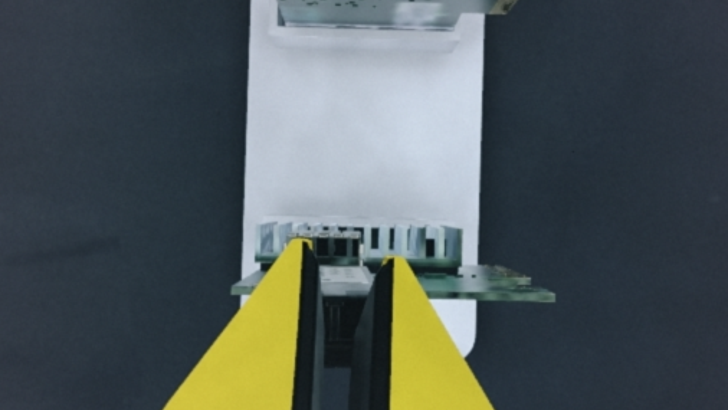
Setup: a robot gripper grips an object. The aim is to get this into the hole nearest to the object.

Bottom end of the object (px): (330, 287)
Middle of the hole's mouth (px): (322, 262)
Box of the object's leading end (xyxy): [294, 264, 366, 310]
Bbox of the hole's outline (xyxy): [285, 236, 359, 288]
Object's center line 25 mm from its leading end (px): (332, 301)
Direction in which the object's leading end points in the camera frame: [-0.03, 0.01, 1.00]
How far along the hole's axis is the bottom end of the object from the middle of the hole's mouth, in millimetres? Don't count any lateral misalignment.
Can't tell exactly when looking along the axis: roughly 0 to 17 mm. A look from the side would help.
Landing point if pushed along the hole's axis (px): (331, 286)
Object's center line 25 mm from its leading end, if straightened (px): (326, 299)
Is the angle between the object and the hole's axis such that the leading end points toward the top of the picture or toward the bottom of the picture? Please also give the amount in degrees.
0.8° up
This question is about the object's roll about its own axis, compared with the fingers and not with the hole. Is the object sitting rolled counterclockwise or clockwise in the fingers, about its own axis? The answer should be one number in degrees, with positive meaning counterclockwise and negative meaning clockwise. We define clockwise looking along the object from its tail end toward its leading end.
4.7
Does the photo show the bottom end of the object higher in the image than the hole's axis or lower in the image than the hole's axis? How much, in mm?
5 mm lower
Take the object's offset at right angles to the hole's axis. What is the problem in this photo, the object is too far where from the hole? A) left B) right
B
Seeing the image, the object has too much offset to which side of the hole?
The right
